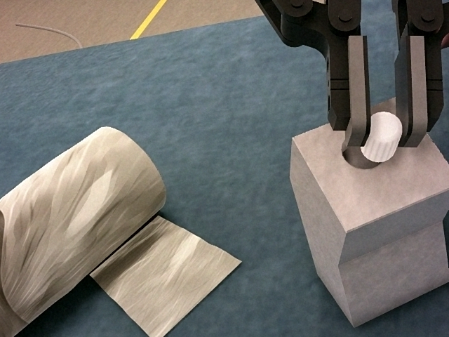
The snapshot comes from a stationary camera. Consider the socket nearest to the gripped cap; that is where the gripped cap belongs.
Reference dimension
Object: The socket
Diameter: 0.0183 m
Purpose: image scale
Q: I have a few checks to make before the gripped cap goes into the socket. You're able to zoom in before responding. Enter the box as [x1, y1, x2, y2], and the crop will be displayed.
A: [319, 80, 449, 210]
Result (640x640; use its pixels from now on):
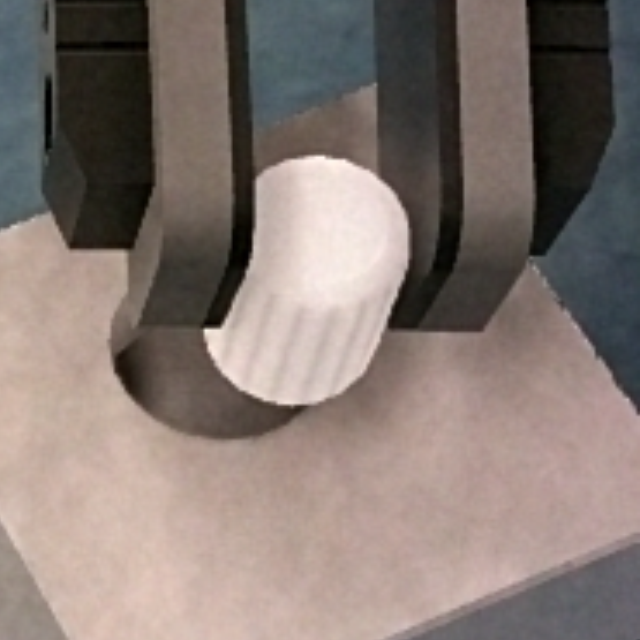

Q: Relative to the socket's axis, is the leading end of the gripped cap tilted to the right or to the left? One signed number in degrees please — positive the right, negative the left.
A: -1

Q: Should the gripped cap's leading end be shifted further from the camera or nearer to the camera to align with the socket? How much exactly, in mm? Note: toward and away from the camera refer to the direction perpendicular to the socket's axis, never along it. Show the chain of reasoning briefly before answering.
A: Leading end at (286, 336), socket at (218, 346)
Gap along the axis ≈ 13.0 mm
Pushed straight in, it lands at (263, 416)
Its miss has a component of 57.2 px nearer to the camera
Scale that way ≈ 10.05 px/mm
Offset = 57.2 / 10.05 = 5.7 mm
Final answer: 5.7 mm further

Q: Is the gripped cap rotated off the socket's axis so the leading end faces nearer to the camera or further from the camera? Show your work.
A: If it were straight, the gripped cap would be seen about 33° from end-on
It's seen about 28° from end-on
Its tail end leans 33 - 28 = 5° nearer to the camera, so its leading end points further from the camera
Final answer: Further

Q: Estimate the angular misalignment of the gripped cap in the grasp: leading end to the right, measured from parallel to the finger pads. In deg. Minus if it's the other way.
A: 0

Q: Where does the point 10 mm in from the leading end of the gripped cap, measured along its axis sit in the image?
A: (305, 278)

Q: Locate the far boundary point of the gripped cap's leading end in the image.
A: (305, 264)

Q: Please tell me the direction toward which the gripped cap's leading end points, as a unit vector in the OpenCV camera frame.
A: [0.06, 0.42, 0.90]

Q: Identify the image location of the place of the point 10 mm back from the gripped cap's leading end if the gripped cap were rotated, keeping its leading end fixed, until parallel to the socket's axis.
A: (305, 269)

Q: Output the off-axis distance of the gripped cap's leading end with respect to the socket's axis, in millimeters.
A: 7.7
